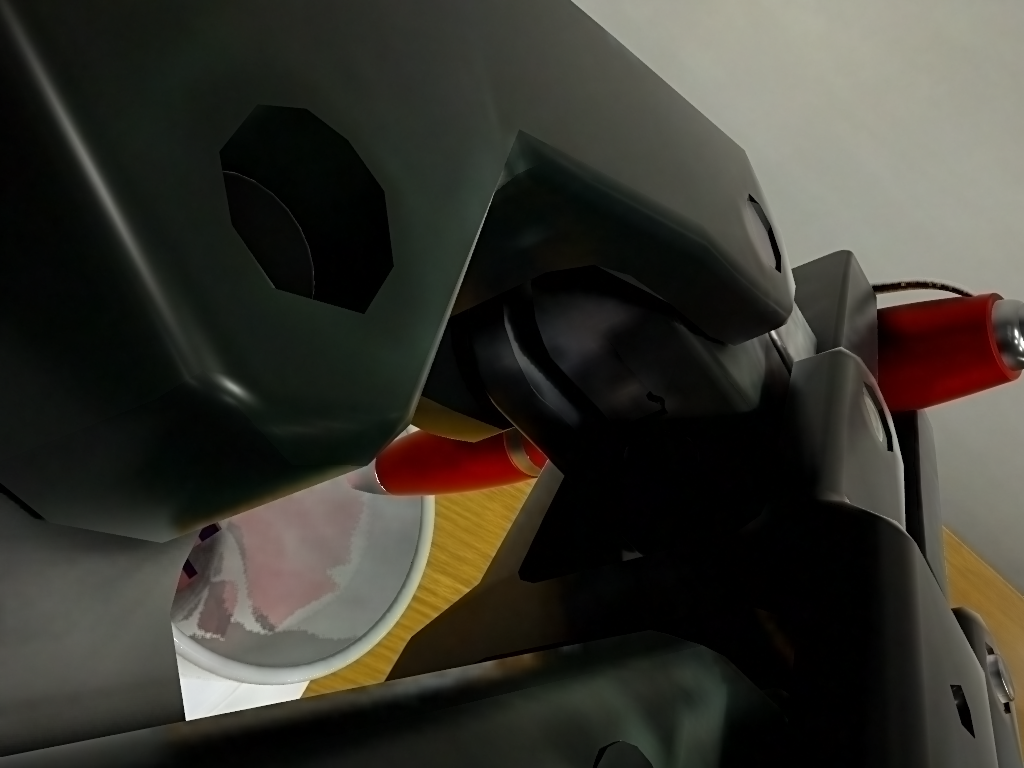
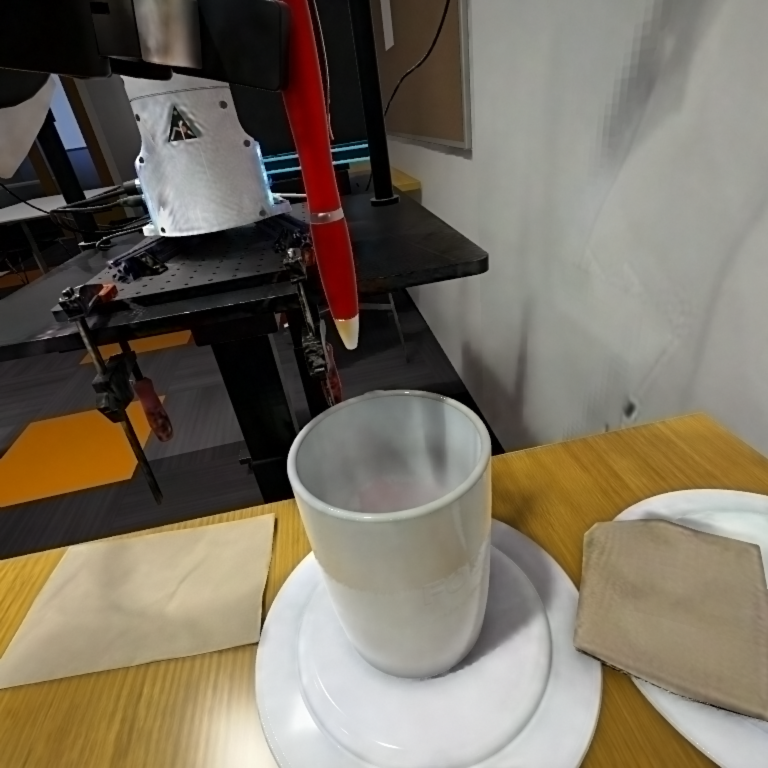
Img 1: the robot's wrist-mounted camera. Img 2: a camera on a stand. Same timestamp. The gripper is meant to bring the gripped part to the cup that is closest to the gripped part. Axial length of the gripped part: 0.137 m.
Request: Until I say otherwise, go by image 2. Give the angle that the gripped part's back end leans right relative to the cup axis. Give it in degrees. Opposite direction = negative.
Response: -1
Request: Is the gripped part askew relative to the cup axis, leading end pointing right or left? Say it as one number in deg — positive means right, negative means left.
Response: +1
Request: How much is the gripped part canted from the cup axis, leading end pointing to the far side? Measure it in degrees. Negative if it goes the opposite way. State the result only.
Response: +1
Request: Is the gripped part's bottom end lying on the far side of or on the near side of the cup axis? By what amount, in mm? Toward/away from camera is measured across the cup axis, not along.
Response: Far side, 9 mm
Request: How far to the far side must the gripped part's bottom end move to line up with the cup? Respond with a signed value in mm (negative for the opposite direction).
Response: -9
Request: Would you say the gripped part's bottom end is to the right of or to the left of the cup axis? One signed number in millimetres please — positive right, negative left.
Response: -8
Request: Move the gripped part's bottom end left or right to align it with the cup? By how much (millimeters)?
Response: Right, 8 mm
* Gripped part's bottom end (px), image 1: (353, 478)
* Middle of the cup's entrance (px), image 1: (292, 491)
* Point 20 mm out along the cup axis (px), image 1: (336, 480)
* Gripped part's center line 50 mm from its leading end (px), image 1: (526, 440)
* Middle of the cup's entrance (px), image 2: (387, 442)
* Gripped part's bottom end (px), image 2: (351, 347)
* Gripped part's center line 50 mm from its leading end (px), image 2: (328, 223)
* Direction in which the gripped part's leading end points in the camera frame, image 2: [0.14, 0.85, 0.51]
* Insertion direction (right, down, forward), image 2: [0.13, 0.86, 0.50]
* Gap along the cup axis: 44 mm
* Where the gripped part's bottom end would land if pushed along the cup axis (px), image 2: (367, 434)
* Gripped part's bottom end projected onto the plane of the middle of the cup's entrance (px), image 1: (248, 504)
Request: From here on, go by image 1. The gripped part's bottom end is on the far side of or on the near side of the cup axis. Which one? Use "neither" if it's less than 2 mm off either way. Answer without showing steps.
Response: Near side
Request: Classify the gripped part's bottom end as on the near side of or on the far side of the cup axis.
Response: Near side
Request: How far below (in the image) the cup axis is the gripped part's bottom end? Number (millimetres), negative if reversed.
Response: 0
